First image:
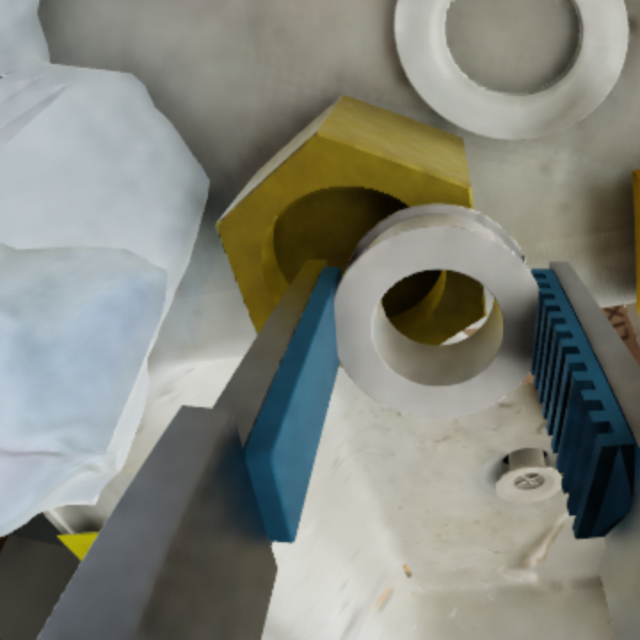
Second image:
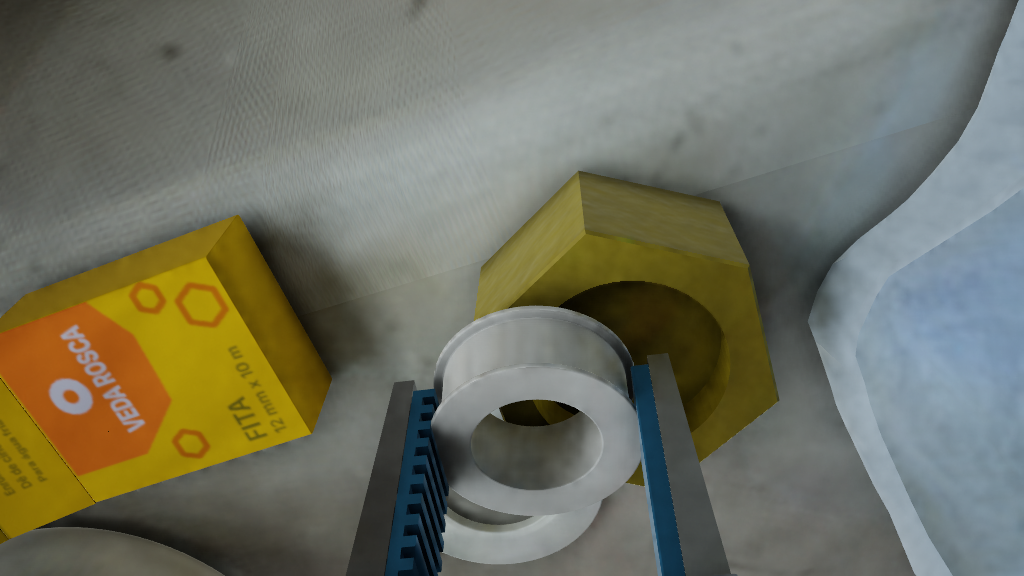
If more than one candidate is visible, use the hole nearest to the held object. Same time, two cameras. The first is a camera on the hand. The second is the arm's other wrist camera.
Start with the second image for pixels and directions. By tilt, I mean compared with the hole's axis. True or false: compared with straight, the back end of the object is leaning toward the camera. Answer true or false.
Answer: false
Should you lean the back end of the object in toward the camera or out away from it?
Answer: toward
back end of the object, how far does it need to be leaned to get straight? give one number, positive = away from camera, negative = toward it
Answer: -11°
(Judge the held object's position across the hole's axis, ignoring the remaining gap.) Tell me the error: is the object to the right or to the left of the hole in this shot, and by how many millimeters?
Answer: To the left, 17.2 millimeters
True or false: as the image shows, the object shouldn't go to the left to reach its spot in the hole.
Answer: True
